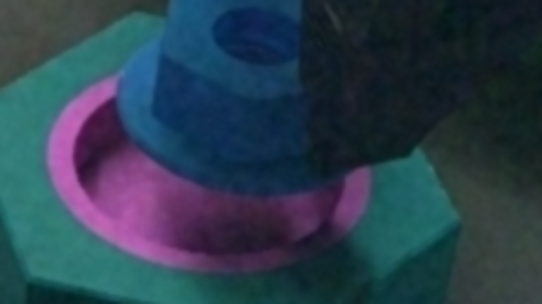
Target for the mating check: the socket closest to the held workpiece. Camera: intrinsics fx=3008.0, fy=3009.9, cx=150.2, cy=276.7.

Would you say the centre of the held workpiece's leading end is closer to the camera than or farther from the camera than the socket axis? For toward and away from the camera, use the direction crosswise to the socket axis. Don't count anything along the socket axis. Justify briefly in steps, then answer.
Bottom at [247, 114], socket at [209, 163]
Gap along the axis ≈ 7.1 mm
Pushed straight in, it lands at [240, 156]
Its miss has a component of 11.1 px farther from the camera
Scale that way ≈ 4.84 px/mm
Offset = 11.1 / 4.84 = 2.3 mm
Answer: Farther
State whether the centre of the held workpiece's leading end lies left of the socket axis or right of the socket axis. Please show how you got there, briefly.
Bottom at [247, 114], socket at [209, 163]
Gap along the axis ≈ 7.1 mm
Pushed straight in, it lands at [240, 156]
Its miss has a component of 30.3 px right
Scale that way ≈ 7.6 px/mm
Offset = 30.3 / 7.6 = 4.0 mm
Answer: Right
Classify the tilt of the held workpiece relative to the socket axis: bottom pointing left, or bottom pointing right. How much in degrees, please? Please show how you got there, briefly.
Bottom at [247, 114]
10 mm back along its center line: [256, 53]
If it were straight, that would be at [255, 54]
The difference has a component of 1.1 px right
At about 7.81 px/mm, that's 1.1 / 7.81 = 0.1 mm
Its upper end leans asin(0.1 / 10) = 1° that way, so its bottom points left
Answer: 1 deg left
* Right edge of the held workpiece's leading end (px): [378, 134]
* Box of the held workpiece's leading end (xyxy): [114, 33, 378, 200]
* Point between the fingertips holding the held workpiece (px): [268, 94]
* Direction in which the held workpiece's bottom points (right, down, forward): [-0.11, 0.74, 0.66]
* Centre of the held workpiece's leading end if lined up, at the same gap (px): [215, 121]
